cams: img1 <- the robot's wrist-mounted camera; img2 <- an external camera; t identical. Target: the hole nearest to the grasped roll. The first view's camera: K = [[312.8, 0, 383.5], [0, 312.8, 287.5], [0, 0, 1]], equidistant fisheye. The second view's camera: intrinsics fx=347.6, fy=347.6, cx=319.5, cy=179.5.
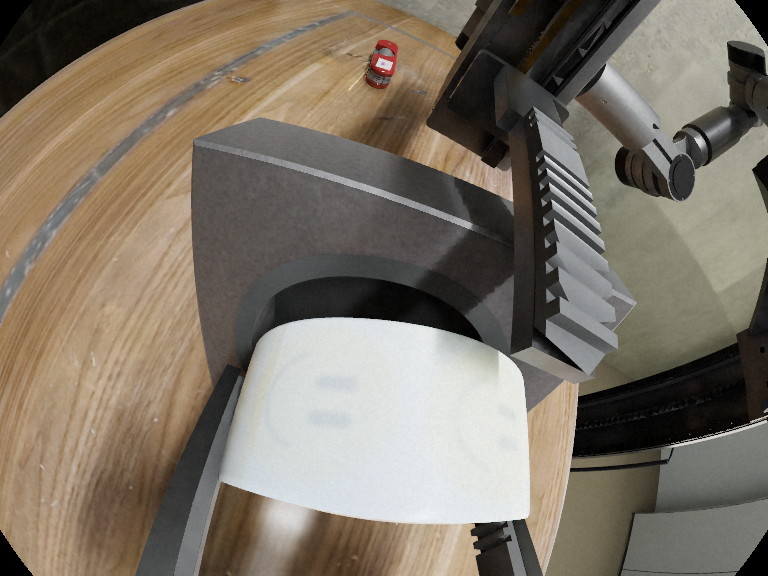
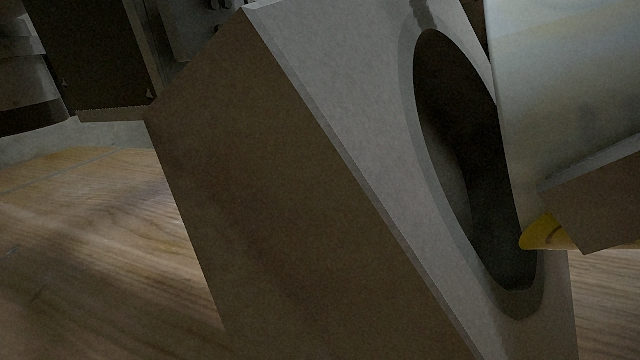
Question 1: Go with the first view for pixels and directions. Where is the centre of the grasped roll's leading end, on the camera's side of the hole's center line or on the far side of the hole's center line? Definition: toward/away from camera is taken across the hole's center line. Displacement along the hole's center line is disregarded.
Camera's side
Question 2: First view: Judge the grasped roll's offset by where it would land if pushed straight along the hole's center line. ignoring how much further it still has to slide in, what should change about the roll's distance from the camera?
make it farther
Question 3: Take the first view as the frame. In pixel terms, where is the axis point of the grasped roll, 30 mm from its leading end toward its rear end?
(365, 512)
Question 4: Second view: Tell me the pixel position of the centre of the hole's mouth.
(484, 153)
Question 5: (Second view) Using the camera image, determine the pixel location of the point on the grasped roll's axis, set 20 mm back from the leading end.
(608, 91)
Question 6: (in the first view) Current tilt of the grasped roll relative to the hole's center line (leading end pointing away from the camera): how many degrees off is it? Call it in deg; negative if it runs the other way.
-15
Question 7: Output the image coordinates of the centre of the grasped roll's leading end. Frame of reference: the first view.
(383, 390)
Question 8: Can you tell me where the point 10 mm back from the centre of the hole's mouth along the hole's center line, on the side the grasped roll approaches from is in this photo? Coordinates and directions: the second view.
(527, 139)
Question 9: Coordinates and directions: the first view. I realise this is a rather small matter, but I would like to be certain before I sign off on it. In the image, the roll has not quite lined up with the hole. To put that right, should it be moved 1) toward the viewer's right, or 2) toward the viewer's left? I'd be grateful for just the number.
2
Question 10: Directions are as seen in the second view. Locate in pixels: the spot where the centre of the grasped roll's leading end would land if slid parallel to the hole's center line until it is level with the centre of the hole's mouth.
(475, 123)
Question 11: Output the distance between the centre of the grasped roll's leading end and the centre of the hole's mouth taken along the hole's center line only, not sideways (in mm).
7.2 mm
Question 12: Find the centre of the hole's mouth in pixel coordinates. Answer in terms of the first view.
(363, 377)
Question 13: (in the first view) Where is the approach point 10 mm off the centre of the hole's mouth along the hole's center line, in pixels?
(357, 407)
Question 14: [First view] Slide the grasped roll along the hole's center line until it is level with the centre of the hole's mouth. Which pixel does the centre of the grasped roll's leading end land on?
(386, 368)
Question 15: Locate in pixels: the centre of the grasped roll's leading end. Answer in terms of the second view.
(504, 112)
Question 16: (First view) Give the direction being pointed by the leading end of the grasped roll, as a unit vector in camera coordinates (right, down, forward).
[0.13, -0.77, 0.62]
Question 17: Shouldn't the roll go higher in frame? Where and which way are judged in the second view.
No
